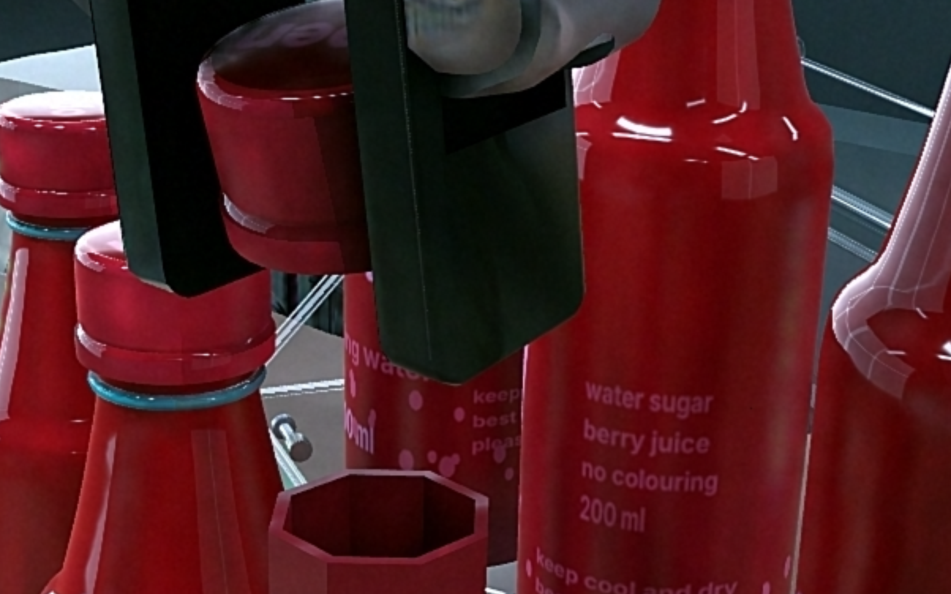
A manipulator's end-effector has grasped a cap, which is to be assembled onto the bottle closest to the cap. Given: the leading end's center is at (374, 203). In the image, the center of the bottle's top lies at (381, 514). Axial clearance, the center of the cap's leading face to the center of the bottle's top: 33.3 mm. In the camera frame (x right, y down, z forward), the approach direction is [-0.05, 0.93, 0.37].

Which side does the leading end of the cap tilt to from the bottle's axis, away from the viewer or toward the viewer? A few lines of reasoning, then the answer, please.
If it were straight, the cap would be seen about 74° from end-on
It's seen about 65° from end-on
Its upper end leans 74 - 65 = 9° toward the viewer, so its leading end points away from the viewer
So: away
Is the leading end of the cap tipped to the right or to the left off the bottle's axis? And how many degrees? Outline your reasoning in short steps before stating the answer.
Leading end at (374, 203)
10 mm back along its center line: (354, 110)
If it were straight, that would be at (374, 103)
The difference has a component of 19.9 px to the left
At about 10.46 px/mm, that's 19.9 / 10.46 = 1.9 mm
Its upper end leans asin(1.9 / 10) = 11° that way, so its leading end points to the right
So: right, 11 deg
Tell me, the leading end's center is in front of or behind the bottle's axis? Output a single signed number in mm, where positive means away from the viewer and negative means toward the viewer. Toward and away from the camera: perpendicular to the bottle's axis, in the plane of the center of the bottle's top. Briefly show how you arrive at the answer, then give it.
Leading end at (374, 203), bottle at (381, 514)
Gap along the axis ≈ 33.3 mm
Pushed straight on, it lands at (373, 507)
Its miss has a component of 6.8 px away from the viewer
Scale that way ≈ 4.14 px/mm
Offset = 6.8 / 4.14 = 1.6 mm
So: 1.6
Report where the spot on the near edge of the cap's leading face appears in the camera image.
(378, 270)
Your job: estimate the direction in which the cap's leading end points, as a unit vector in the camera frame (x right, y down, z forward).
[0.12, 0.84, 0.53]
